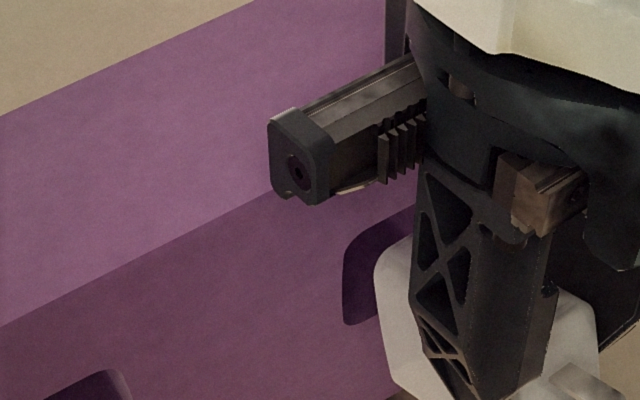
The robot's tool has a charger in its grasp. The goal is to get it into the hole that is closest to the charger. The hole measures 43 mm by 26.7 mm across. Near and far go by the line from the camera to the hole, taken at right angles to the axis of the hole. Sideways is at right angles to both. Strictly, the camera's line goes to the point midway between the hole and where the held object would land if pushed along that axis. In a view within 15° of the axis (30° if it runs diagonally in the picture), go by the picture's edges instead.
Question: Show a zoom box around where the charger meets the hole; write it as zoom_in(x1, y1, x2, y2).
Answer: zoom_in(250, 60, 590, 400)
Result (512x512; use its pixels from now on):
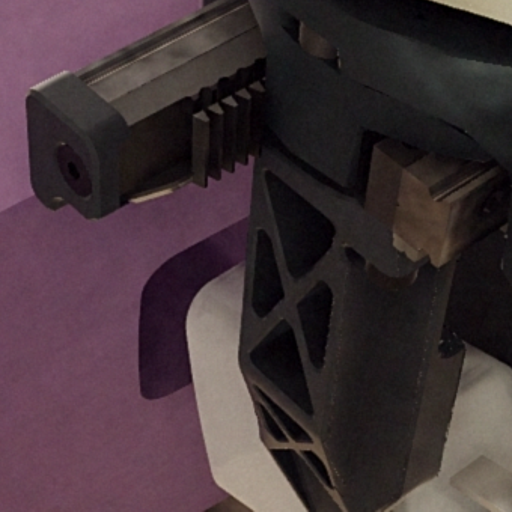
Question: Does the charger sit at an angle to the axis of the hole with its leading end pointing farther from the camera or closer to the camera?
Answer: Farther
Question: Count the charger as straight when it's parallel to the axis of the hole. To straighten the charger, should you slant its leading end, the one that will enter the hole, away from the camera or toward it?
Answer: toward
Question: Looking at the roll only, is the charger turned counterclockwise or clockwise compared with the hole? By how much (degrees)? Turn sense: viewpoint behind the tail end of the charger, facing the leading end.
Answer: 6° clockwise
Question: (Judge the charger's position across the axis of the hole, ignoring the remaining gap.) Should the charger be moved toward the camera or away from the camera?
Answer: toward the camera
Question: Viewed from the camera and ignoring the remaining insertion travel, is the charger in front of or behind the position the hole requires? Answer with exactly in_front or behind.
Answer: behind
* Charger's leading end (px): [254, 367]
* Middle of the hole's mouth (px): [211, 307]
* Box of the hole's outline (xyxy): [138, 208, 286, 398]
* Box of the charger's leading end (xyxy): [184, 241, 317, 487]
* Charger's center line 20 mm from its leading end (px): [343, 424]
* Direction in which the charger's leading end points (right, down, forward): [-0.60, -0.36, 0.72]
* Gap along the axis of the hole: 0.0104 m
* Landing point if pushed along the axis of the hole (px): [216, 317]
